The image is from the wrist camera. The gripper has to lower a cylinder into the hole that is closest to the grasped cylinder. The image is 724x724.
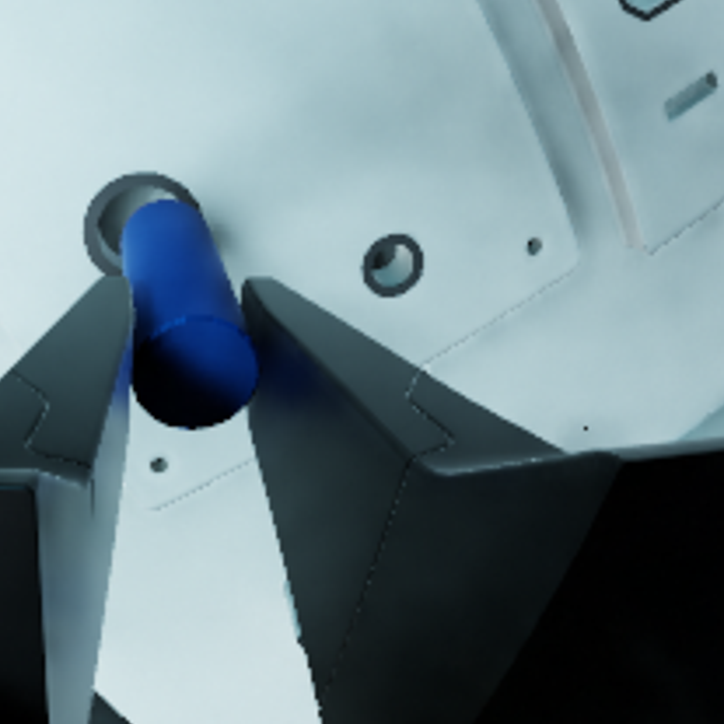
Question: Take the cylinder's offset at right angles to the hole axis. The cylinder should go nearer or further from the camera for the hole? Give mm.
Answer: Nearer, 1 mm.
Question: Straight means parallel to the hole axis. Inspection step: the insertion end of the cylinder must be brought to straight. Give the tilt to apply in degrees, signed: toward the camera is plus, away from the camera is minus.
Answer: -2°
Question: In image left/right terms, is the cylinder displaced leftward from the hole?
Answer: No
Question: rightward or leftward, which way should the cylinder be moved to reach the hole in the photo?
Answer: leftward
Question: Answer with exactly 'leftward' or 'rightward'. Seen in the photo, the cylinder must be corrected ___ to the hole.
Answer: leftward
